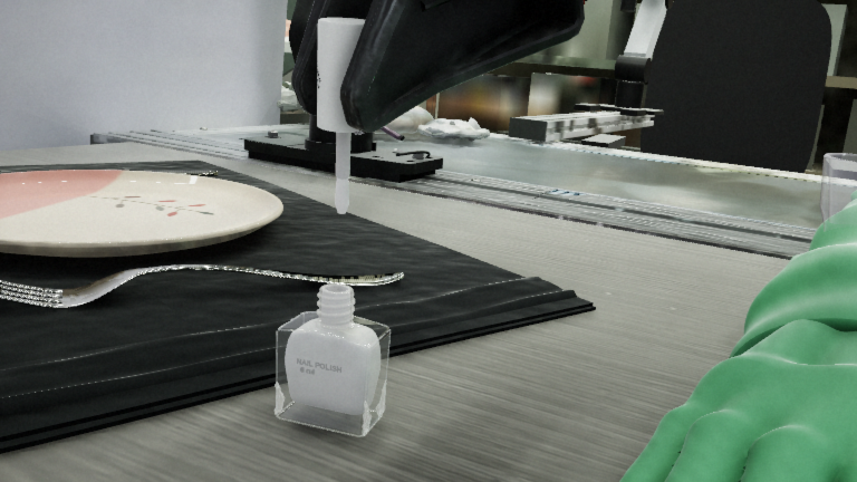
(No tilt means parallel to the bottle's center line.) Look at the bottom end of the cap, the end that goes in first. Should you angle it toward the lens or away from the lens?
toward
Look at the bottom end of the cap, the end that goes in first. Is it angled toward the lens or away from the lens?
away
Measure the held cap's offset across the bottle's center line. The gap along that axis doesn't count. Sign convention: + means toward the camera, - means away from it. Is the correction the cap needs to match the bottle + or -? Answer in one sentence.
The correction is +.
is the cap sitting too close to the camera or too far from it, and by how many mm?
too far from the camera, 2.1 mm
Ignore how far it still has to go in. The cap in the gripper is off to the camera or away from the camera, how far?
Away from the camera, 2.1 mm.
